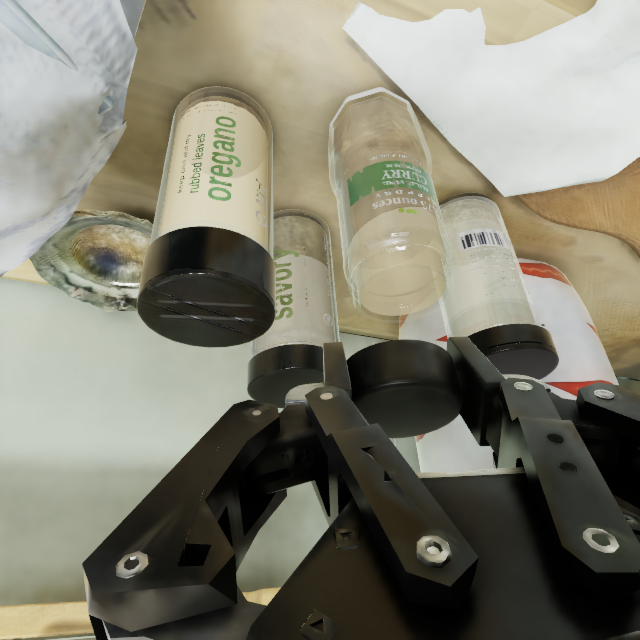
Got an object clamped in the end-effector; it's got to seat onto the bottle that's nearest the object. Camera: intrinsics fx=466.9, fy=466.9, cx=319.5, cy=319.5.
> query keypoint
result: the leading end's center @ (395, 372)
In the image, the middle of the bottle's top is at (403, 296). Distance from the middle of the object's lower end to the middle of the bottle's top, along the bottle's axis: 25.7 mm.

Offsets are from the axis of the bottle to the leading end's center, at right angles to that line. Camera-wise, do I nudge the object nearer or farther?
nearer
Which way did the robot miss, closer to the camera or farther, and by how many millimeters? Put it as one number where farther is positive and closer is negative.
+9 mm
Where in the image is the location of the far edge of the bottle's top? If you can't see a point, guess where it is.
(406, 322)
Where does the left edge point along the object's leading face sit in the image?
(340, 380)
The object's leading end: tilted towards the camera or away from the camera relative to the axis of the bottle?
away
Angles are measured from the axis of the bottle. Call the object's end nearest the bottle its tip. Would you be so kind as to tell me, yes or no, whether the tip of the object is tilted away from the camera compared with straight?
Yes
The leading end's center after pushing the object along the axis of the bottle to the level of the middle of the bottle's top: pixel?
(386, 312)
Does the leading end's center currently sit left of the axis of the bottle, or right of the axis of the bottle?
left
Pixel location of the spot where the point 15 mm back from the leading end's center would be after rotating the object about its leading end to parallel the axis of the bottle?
(402, 411)
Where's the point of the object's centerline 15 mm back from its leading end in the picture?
(401, 409)
